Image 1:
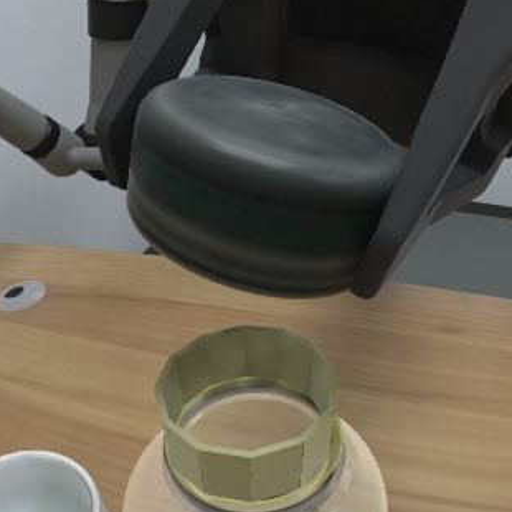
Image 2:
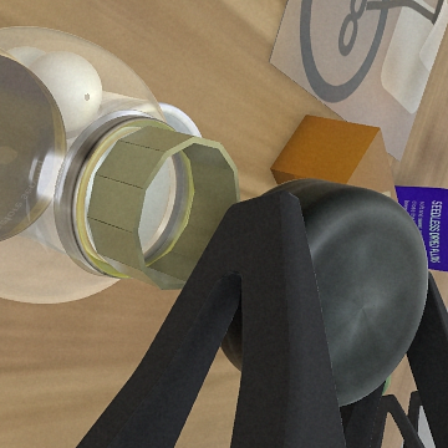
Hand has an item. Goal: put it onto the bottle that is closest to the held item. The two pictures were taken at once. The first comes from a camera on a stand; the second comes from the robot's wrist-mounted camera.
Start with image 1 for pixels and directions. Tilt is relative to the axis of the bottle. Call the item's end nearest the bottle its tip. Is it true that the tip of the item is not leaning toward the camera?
Yes
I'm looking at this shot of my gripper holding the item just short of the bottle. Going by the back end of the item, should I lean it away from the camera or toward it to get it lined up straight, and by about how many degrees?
Away from the camera, 7°
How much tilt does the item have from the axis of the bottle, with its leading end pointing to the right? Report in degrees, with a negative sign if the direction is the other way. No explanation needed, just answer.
-17
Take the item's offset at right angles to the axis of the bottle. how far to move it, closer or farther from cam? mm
closer, 5.7 mm
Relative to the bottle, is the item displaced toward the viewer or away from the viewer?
Away from the viewer
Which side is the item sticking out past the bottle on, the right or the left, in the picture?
right
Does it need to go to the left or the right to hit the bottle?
left
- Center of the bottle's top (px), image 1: (246, 382)
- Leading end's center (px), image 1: (254, 214)
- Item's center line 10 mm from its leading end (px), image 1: (269, 160)
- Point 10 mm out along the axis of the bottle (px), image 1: (244, 341)
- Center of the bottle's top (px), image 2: (191, 216)
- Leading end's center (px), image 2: (296, 283)
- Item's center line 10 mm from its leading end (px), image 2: (331, 295)
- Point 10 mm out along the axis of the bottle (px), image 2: (226, 226)
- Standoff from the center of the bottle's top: 31.6 mm
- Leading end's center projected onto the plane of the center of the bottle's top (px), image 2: (180, 242)
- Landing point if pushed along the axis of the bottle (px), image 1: (263, 361)
